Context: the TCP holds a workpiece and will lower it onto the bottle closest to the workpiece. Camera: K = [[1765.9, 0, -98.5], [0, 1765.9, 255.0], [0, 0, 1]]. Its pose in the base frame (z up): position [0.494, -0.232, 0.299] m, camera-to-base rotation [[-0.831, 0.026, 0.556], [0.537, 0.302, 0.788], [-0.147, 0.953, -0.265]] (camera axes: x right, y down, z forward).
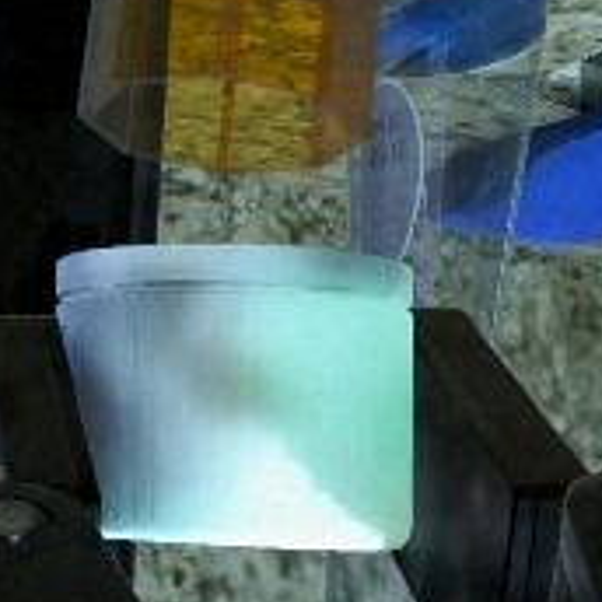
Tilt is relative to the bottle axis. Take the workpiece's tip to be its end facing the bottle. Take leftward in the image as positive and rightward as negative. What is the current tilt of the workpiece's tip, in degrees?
5°
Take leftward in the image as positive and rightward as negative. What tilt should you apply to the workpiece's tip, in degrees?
-5°
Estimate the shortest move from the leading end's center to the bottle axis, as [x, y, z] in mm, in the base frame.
[2.1, -1.0, 0.0]
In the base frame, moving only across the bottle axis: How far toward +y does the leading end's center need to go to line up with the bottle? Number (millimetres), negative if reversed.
-1.0
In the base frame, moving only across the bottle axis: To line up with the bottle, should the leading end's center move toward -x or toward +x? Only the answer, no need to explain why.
+x
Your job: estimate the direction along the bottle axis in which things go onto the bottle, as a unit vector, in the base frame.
[0.00, 0.00, -1.00]
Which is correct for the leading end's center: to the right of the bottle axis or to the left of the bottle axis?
right
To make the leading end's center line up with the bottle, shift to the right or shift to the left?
left
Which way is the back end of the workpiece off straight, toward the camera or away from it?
Away from the camera, by 8°.
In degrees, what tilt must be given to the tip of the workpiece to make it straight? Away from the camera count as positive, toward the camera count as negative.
+8°
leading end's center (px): [231, 266]
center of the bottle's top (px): [220, 127]
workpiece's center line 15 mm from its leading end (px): [227, 432]
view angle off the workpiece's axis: 82 degrees
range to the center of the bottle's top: 16.8 cm
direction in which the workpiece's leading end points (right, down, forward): [0.05, -0.99, 0.14]
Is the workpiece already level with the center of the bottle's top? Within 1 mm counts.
no
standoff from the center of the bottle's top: 13.4 mm
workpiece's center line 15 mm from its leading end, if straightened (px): [214, 428]
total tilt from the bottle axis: 10 degrees
